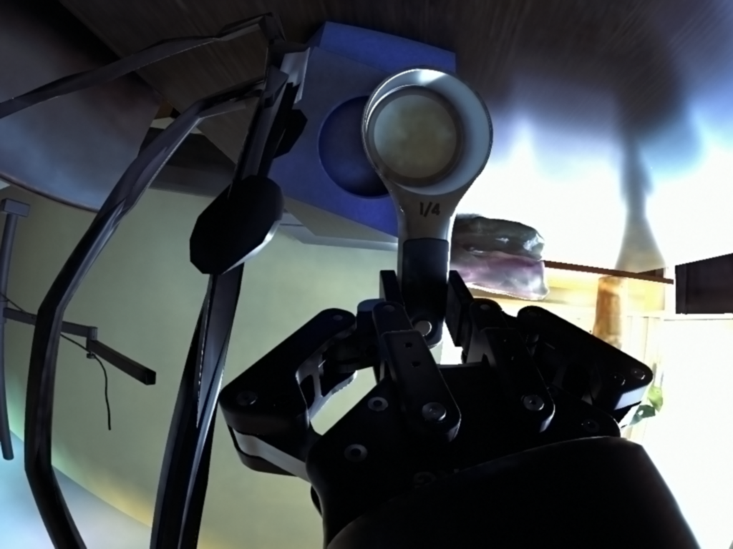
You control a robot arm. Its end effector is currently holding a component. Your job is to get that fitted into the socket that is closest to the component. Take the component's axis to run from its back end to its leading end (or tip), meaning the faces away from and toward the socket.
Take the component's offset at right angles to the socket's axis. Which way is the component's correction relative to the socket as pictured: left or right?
Left

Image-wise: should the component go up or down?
Down

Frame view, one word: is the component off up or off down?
up

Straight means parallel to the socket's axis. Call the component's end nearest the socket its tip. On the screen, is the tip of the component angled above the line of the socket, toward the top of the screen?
No

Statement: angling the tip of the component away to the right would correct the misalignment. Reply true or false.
true
